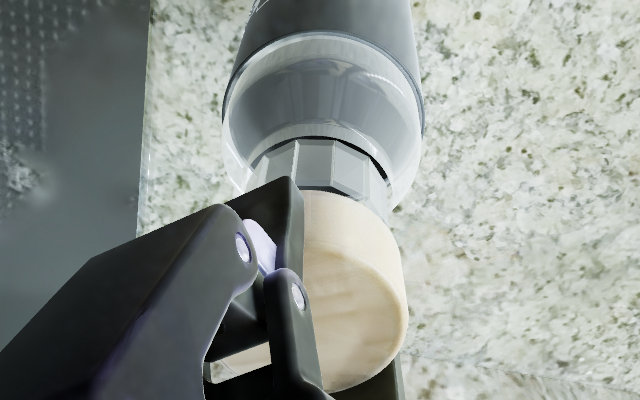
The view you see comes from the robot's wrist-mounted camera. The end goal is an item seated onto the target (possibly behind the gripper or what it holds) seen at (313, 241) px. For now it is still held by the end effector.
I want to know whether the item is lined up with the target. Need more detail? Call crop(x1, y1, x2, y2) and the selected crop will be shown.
crop(160, 80, 450, 370)
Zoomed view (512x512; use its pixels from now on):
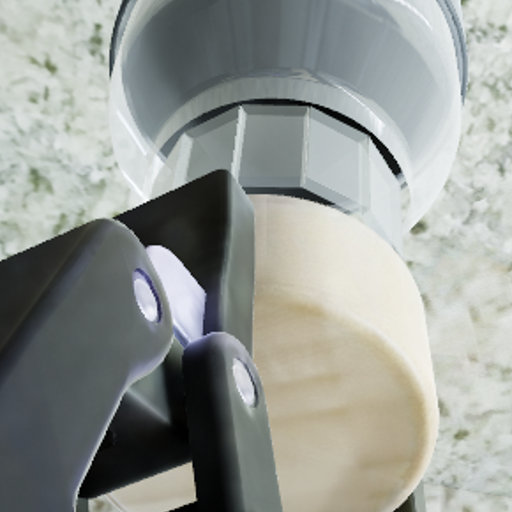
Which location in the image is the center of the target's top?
(271, 284)
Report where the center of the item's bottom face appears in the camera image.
(258, 329)
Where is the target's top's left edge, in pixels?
(136, 272)
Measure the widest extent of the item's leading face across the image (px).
332 px
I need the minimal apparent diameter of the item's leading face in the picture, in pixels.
258 px
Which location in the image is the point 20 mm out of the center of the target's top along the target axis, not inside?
(264, 370)
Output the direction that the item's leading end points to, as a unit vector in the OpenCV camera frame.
[0.00, -0.56, 0.83]
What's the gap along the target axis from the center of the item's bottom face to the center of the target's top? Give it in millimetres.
15 mm
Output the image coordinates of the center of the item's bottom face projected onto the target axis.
(266, 347)
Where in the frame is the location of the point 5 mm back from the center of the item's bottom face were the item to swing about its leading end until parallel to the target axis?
(256, 352)
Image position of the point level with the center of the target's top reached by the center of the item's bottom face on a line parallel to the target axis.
(264, 267)
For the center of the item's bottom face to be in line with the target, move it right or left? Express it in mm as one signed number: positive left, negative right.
-1
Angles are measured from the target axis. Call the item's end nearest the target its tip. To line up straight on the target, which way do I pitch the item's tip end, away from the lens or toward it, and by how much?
Toward the lens, 2°
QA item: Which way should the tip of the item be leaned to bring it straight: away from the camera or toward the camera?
The tip should be leaned 2° toward the camera.
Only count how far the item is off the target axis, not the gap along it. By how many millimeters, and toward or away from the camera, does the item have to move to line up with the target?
3 mm away from the camera.
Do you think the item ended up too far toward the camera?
Yes
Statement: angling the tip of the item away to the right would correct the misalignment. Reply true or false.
true
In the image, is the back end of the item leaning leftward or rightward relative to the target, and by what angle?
Rightward, 3°
